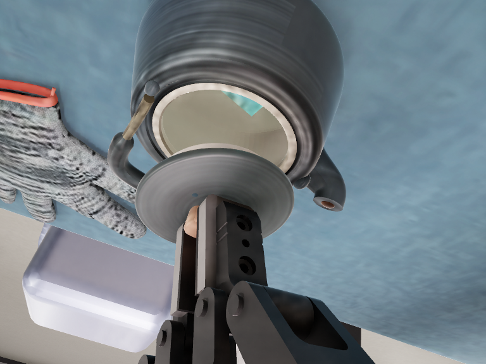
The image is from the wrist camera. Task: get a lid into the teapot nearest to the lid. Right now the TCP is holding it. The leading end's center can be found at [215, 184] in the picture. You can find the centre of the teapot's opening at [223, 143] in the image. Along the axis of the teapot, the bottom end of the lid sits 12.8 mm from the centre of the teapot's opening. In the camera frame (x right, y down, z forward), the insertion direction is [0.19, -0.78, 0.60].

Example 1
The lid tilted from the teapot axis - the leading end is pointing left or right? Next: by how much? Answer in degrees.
left, 13°
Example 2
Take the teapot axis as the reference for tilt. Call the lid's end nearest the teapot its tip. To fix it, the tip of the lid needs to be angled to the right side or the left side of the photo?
It needs to be angled to the right side.
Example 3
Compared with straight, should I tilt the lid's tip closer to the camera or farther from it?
Closer to the camera.
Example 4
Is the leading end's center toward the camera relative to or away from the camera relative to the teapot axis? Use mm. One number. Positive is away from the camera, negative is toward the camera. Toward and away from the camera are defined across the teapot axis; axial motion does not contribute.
11.4
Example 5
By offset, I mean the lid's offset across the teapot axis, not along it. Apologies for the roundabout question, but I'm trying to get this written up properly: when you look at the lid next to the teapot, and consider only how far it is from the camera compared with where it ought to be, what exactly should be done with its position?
Move it closer to the camera
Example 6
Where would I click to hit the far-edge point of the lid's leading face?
[206, 218]
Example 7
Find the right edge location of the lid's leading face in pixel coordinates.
[271, 191]
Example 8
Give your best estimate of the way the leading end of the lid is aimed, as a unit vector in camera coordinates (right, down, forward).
[-0.06, -0.76, 0.65]
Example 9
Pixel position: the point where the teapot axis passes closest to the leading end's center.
[216, 167]
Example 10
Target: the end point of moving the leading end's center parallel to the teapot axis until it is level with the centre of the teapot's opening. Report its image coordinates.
[222, 161]
